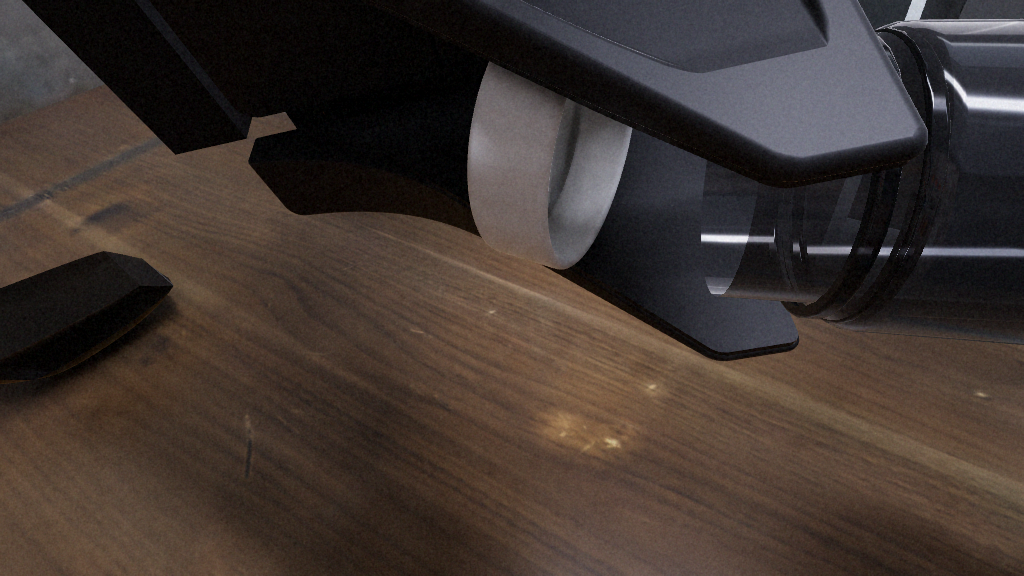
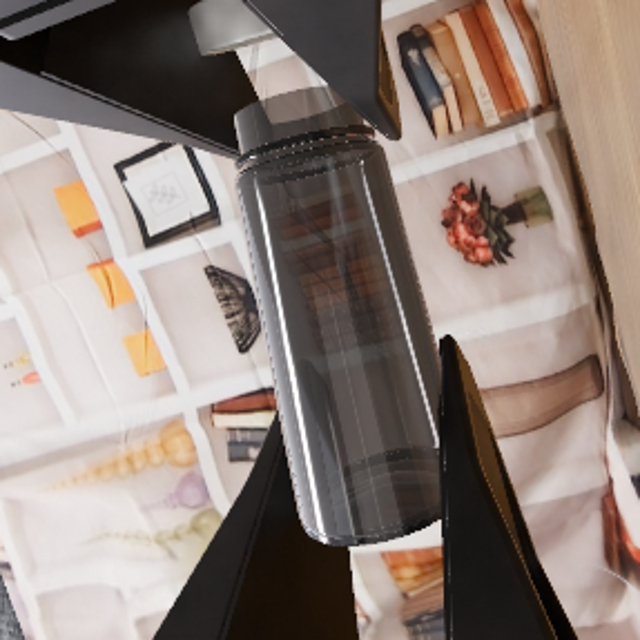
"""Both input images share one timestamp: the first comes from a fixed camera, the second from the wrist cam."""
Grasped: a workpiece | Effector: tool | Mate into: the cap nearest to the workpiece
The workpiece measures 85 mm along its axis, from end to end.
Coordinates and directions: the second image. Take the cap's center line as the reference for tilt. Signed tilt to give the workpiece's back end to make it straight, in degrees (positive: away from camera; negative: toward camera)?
+18°

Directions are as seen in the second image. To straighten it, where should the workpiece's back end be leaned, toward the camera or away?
It should be leaned away from the camera.

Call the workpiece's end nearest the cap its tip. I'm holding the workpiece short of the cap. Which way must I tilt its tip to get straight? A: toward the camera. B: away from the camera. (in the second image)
A

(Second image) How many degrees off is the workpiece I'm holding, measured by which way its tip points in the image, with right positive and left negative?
3°

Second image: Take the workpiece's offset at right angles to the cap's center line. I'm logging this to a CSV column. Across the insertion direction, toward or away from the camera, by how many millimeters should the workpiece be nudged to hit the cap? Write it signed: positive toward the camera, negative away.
0.7

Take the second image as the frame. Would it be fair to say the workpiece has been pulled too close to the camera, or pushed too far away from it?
pushed
